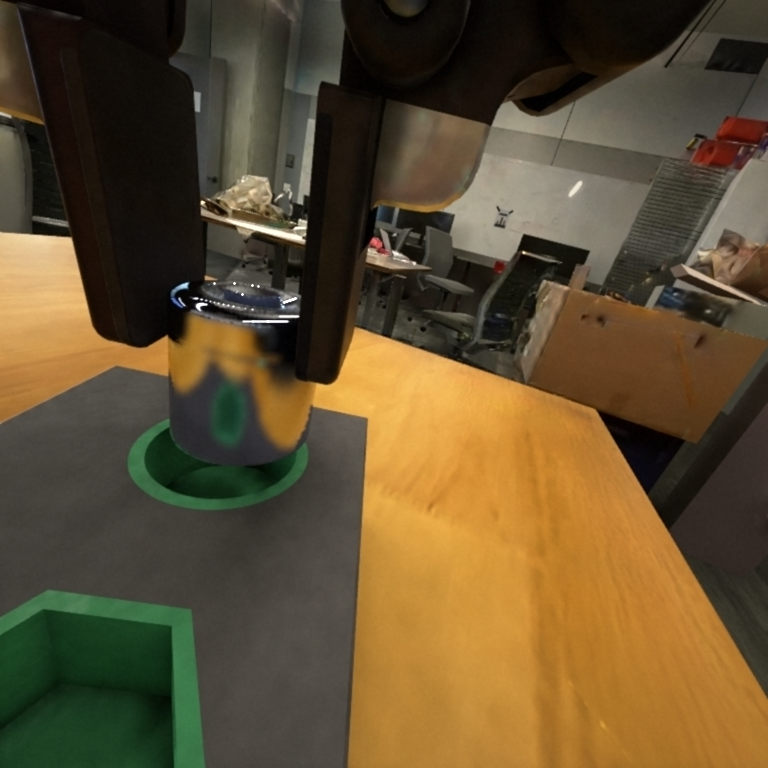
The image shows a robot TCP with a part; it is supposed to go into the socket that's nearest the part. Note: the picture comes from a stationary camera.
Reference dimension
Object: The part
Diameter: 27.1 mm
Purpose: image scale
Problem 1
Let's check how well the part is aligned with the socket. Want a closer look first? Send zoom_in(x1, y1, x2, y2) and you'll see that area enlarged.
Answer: zoom_in(0, 230, 410, 640)
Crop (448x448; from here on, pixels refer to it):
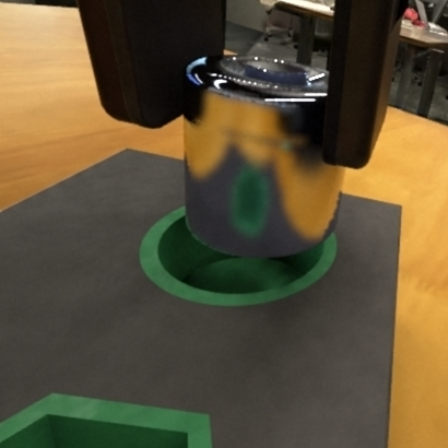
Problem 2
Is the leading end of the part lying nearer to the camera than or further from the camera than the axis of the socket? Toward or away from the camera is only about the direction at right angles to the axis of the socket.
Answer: Nearer
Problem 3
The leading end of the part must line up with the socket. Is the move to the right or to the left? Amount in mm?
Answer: 3.1 mm left
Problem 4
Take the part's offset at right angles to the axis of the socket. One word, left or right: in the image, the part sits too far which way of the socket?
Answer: right
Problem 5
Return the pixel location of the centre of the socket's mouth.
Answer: [248, 239]
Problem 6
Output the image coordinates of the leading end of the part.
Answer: [267, 215]
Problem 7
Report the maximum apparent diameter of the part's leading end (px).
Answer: 151
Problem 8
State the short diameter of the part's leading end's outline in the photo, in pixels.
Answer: 77
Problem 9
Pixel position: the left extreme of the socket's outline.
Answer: [160, 239]
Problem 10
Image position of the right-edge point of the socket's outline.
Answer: [324, 240]
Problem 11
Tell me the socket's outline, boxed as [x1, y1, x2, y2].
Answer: [157, 201, 324, 293]
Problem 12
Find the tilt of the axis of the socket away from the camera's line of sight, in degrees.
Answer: 53.4
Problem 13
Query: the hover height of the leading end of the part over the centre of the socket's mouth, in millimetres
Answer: 8.1
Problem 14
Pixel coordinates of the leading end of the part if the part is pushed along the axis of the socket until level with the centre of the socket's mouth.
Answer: [263, 248]
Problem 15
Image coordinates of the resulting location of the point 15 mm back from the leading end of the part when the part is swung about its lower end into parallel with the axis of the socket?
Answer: [274, 145]
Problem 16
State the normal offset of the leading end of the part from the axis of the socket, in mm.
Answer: 4.4
